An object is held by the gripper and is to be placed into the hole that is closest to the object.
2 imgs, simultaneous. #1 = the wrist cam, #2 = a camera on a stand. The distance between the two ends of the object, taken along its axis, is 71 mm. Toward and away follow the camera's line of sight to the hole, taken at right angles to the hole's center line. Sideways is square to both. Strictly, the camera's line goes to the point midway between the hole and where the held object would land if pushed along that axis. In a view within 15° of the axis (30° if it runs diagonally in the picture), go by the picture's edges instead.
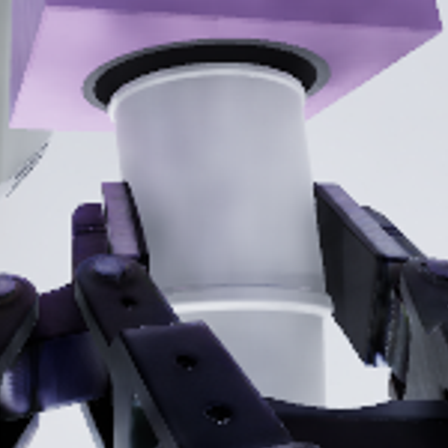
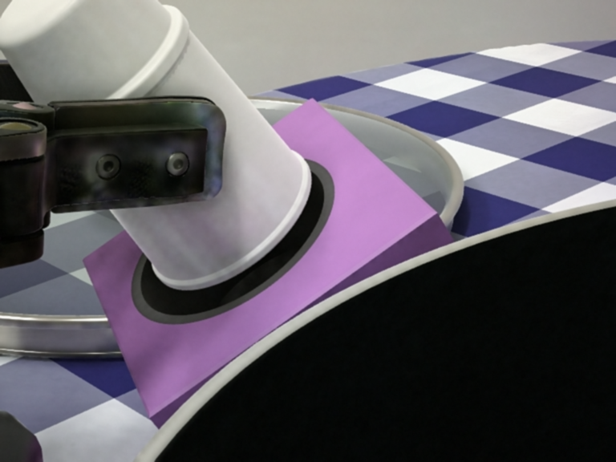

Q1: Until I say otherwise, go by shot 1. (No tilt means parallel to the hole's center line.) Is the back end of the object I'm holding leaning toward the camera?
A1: Yes.

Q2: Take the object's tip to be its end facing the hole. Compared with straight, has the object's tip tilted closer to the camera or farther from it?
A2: Farther from the camera.

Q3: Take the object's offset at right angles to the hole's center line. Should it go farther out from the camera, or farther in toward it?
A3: Farther in toward the camera, 3 mm.

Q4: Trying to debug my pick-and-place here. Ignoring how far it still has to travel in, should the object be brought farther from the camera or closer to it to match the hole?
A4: Closer
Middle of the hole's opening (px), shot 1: [202, 87]
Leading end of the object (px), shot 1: [204, 102]
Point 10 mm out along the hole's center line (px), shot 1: [206, 127]
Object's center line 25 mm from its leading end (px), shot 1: [215, 204]
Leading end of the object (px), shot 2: [232, 219]
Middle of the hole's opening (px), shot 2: [230, 237]
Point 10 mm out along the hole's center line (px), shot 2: [208, 206]
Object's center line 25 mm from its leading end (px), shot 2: [171, 144]
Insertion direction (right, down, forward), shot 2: [0.48, 0.72, 0.50]
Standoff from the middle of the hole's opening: 3 mm
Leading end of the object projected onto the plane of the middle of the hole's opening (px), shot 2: [238, 228]
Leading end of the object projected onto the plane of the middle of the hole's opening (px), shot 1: [203, 91]

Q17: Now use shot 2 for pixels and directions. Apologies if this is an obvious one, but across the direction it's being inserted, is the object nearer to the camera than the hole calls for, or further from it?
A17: further

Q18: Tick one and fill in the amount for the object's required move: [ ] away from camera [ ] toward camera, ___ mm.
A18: Toward camera, 1 mm
